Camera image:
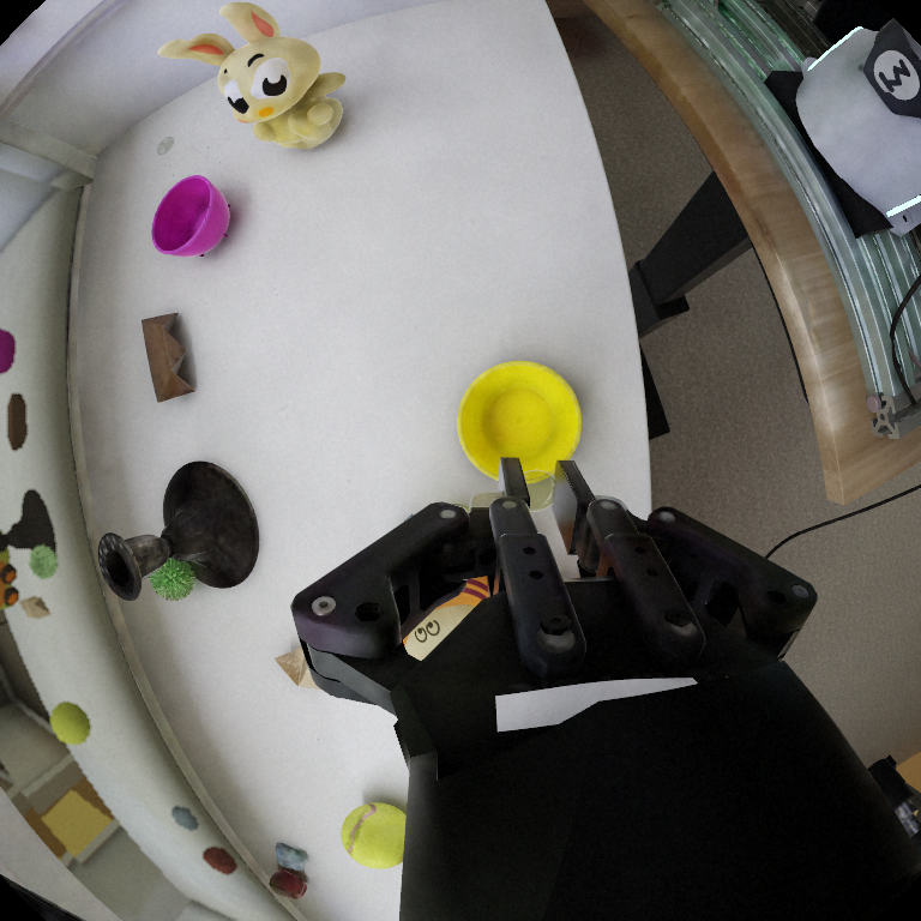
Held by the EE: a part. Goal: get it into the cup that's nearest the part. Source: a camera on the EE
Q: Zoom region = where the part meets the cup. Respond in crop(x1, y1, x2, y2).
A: crop(330, 310, 740, 720)
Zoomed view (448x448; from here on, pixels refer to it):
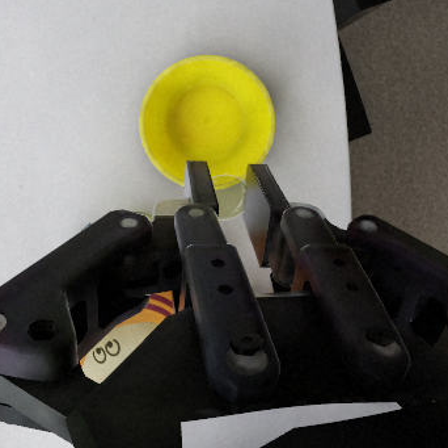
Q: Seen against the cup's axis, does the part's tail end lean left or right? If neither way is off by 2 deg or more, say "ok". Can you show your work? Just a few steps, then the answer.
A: Leading end at (222,194)
10 mm back along its center line: (225,210)
If it were straight, that would be at (223,199)
The difference has a component of 3.0 px right
At about 2.8 px/mm, that's 3.0 / 2.8 = 1.1 mm
Its tail end leans asin(1.1 / 10) = 6° that way, so its leading end points left
Final answer: right
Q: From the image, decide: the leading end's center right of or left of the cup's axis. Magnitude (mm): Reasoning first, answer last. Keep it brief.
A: Leading end at (222,194), cup at (207,123)
Gap along the axis ≈ 26.8 mm
Pushed straight in, it lands at (220,182)
Its miss has a component of 14.1 px right
Scale that way ≈ 2.33 px/mm
Offset = 14.1 / 2.33 = 6.1 mm
Final answer: right, 6.1 mm
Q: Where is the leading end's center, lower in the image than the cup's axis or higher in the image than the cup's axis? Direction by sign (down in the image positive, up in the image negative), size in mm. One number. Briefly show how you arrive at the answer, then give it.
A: Leading end at (222,194), cup at (207,123)
Gap along the axis ≈ 26.8 mm
Pushed straight in, it lands at (220,182)
Its miss has a component of 58.9 px down in the image
Scale that way ≈ 2.33 px/mm
Offset = 58.9 / 2.33 = 25.3 mm
Final answer: 25.3
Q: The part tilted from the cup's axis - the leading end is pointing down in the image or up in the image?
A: up
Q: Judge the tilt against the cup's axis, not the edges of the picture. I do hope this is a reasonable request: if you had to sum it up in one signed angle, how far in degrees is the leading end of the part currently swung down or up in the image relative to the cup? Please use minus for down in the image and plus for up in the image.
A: +24°
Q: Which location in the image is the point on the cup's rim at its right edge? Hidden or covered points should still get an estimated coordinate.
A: (270,124)
